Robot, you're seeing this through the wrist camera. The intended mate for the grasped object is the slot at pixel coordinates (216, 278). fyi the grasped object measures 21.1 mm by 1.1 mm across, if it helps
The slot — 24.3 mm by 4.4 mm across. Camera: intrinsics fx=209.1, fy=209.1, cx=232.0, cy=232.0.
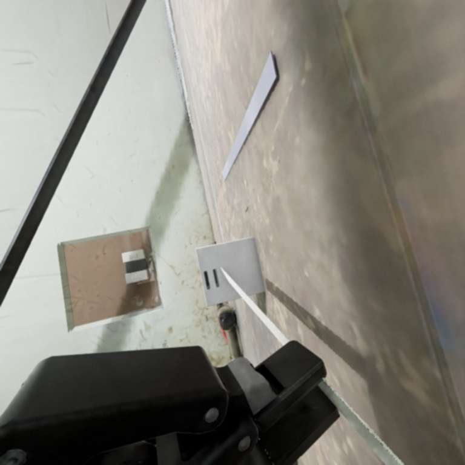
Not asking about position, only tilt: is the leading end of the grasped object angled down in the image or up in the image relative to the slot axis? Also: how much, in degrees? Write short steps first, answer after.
Leading end at (224, 274)
50 mm back along its center line: (237, 288)
If it were straight, that would be at (232, 281)
The difference has a component of 7.7 px down in the image
At about 1.0 px/mm, that's 7.7 / 1.0 = 7.7 mm
Its tail end leans asin(7.7 / 50) = 9° that way, so its leading end points up in the image
Final answer: up, 9°

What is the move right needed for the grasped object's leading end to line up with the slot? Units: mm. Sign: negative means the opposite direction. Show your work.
Leading end at (224, 274), slot at (216, 278)
Gap along the axis ≈ 21.0 mm
Pushed straight in, it lands at (222, 271)
Its miss has a component of 6.2 px right
Scale that way ≈ 0.74 px/mm
Offset = 6.2 / 0.74 = 8.4 mm
Final answer: -8.4

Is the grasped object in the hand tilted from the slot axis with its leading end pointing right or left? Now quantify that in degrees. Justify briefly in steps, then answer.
Leading end at (224, 274)
50 mm back along its center line: (237, 288)
If it were straight, that would be at (232, 281)
The difference has a component of 5.8 px right
At about 0.97 px/mm, that's 5.8 / 0.97 = 6.0 mm
Its tail end leans asin(6.0 / 50) = 7° that way, so its leading end points left
Final answer: left, 7°

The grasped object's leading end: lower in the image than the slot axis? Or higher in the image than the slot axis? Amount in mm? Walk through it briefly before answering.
Leading end at (224, 274), slot at (216, 278)
Gap along the axis ≈ 21.0 mm
Pushed straight in, it lands at (222, 271)
Its miss has a component of 5.9 px up in the image
Scale that way ≈ 0.75 px/mm
Offset = 5.9 / 0.75 = 7.9 mm
Final answer: higher, 7.9 mm

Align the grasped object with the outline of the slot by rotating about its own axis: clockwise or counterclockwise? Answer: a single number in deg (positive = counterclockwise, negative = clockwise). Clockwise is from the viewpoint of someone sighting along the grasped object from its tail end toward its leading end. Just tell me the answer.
-19

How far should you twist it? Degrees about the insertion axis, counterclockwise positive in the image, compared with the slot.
-19

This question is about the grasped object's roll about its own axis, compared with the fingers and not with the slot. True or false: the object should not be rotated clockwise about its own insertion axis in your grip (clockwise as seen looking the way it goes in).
False

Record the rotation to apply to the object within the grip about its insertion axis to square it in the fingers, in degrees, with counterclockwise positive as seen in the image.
-10°

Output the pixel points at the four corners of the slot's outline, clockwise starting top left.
(212, 269), (216, 268), (219, 286), (216, 287)

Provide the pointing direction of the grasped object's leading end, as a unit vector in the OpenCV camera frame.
[-0.30, -0.11, 0.95]

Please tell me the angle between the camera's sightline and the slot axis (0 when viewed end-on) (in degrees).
11°
